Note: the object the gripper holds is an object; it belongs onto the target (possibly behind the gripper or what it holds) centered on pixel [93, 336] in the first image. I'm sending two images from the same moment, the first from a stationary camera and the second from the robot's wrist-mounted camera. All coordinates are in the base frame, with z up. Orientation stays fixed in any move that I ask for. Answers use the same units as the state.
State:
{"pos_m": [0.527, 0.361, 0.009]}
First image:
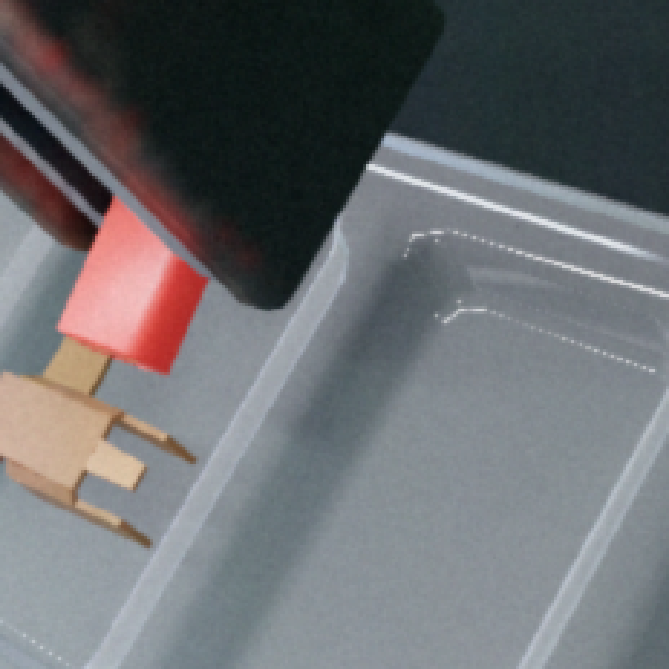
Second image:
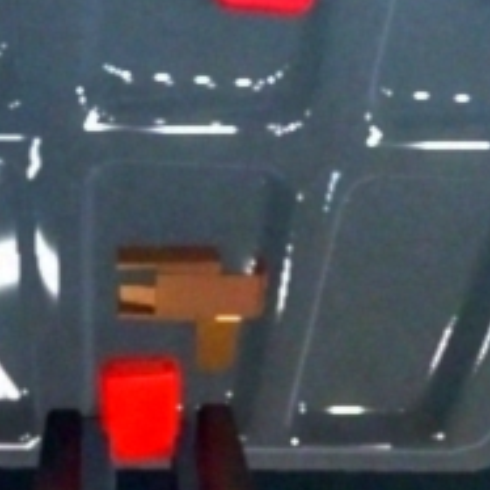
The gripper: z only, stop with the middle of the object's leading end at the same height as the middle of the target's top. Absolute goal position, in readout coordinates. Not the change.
[0.527, 0.361, 0.004]
